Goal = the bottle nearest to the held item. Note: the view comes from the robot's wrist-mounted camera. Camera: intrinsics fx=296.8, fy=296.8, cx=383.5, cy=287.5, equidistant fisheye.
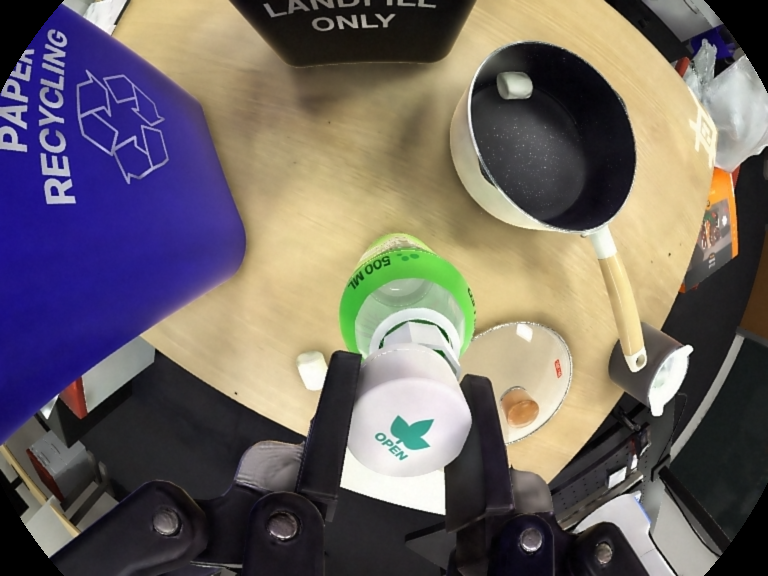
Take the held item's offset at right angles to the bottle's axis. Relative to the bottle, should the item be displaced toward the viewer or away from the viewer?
Toward the viewer
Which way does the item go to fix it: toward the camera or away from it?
Toward the camera, 1.3 mm.
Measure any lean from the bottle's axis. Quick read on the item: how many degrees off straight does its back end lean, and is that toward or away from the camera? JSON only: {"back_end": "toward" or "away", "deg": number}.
{"back_end": "toward", "deg": 3.2}
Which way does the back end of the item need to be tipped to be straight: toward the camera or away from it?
The back end needs to be tipped away from the camera.
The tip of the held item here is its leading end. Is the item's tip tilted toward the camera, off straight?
No.
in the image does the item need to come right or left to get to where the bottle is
right
